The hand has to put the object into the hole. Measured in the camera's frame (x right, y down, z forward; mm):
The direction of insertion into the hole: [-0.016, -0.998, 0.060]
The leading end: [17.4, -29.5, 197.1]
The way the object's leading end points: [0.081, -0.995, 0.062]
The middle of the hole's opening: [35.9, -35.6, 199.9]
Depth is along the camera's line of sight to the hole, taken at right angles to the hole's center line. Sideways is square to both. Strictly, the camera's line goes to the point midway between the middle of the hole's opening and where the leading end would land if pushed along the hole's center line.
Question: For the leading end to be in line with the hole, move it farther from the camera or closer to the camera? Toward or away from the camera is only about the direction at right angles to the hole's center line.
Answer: Farther

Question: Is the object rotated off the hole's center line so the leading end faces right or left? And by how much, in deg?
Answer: Right, 5°

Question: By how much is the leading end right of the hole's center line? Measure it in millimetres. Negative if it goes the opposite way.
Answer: -18.1

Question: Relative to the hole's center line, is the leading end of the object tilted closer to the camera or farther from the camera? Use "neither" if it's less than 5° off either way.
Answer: neither
